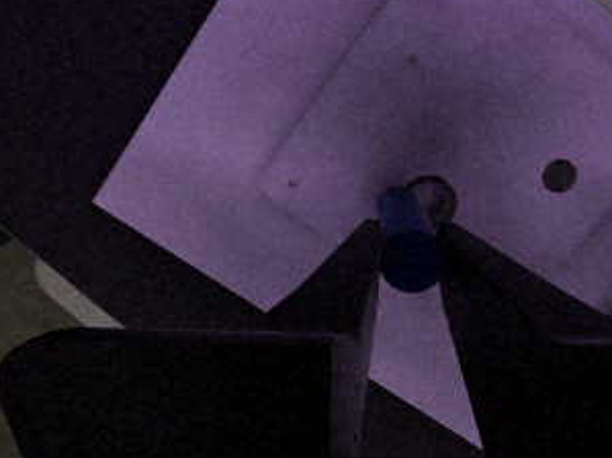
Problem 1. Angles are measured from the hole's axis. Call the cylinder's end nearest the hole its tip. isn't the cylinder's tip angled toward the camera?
no

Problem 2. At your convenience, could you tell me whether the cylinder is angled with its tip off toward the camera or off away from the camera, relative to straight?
Away

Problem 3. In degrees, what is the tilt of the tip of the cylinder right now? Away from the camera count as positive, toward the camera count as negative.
+4°

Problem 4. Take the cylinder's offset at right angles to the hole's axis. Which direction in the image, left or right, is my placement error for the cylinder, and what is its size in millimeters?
Left, 11.1 mm
